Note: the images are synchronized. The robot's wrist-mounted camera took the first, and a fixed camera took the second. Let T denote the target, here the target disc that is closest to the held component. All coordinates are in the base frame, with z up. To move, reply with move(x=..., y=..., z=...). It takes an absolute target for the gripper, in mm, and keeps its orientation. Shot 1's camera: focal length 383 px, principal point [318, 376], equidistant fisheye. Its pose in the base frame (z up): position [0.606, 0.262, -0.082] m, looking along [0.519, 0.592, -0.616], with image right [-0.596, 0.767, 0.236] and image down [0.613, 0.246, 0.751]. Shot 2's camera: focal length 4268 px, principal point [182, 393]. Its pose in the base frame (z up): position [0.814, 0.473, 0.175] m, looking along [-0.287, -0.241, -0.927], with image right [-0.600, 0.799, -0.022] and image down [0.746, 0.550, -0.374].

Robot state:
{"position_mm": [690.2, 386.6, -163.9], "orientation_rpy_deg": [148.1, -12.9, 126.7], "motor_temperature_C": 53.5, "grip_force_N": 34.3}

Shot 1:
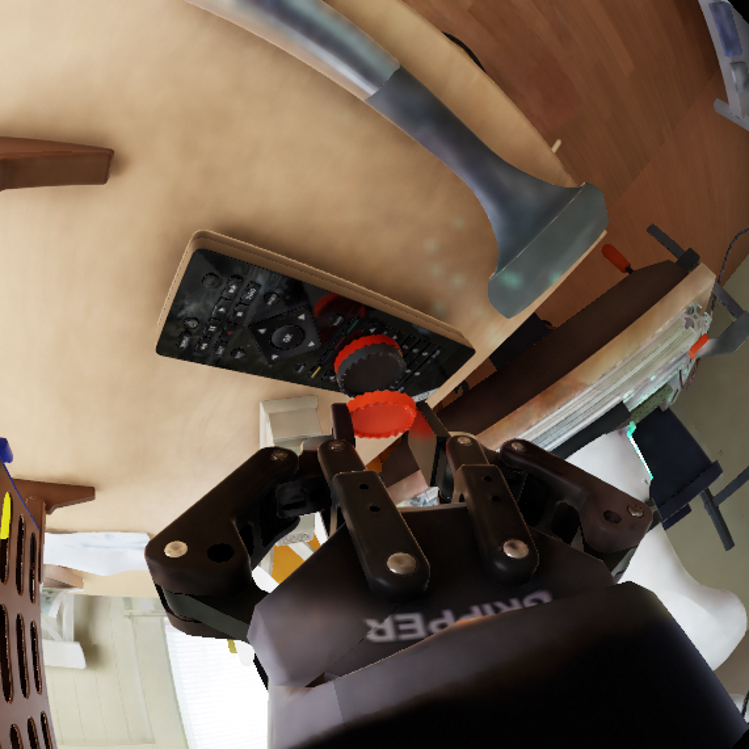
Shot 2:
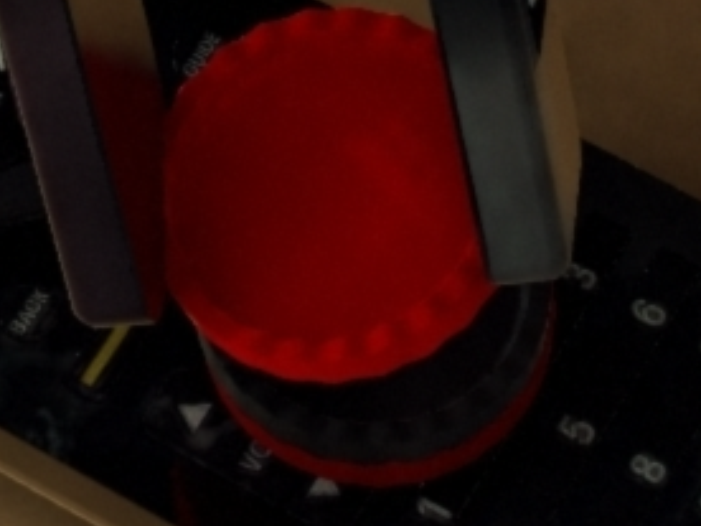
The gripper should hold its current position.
move(x=690.2, y=386.6, z=-163.9)
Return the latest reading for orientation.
[148.1, -12.9, 126.7]
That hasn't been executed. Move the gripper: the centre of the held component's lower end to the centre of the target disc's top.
move(x=687.5, y=388.5, z=-181.4)
